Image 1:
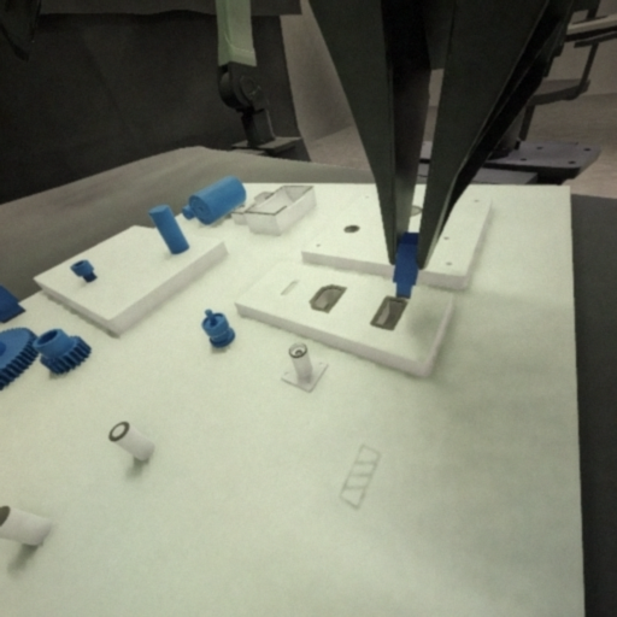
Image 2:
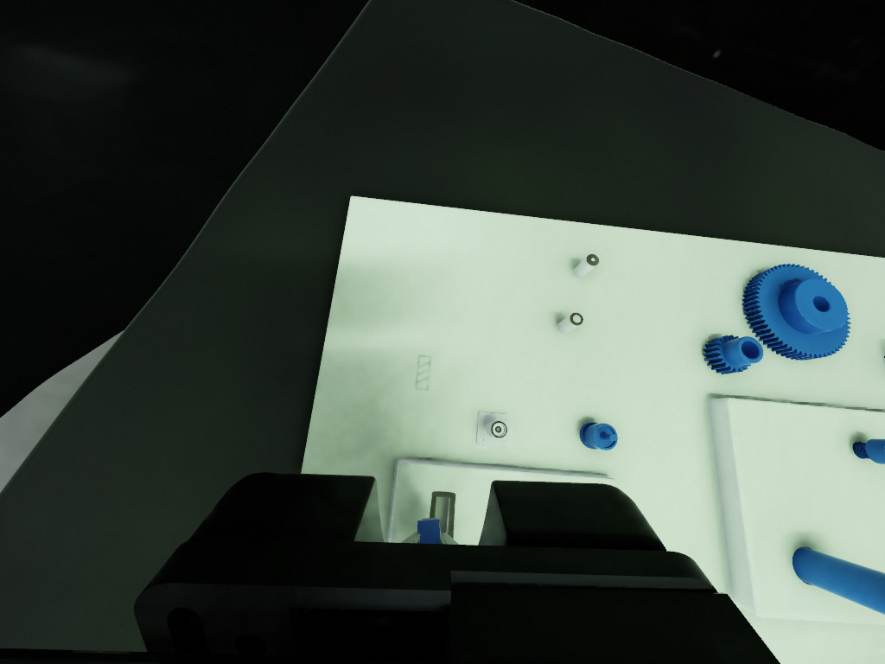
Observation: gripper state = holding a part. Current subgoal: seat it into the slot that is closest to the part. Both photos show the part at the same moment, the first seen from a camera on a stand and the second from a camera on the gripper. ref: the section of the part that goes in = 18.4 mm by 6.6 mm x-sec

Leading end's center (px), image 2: (430, 540)
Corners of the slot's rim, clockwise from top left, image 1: (389, 298), (403, 302), (389, 326), (375, 322)
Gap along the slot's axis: 14.0 mm
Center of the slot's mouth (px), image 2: (442, 518)

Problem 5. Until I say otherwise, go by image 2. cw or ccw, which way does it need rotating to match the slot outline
cw

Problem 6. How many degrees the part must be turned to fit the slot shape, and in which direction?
9° clockwise
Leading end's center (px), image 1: (406, 285)

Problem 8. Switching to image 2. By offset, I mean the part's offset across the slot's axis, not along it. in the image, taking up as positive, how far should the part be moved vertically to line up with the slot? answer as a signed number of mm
+5.6 mm

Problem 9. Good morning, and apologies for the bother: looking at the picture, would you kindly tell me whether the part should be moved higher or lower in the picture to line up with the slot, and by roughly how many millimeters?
Higher, by 5.6 mm
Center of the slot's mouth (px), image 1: (389, 312)
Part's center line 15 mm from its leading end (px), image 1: (409, 259)
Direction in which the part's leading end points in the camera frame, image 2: [-0.02, 0.29, 0.96]
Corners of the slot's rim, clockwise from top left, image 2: (436, 496), (450, 497), (447, 540), (432, 539)
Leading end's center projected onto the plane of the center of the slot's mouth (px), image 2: (429, 530)

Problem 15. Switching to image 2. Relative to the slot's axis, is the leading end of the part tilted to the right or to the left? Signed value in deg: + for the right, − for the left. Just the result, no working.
3
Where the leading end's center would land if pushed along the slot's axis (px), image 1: (404, 307)
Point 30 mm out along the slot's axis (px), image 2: (447, 537)
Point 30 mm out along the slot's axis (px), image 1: (390, 262)
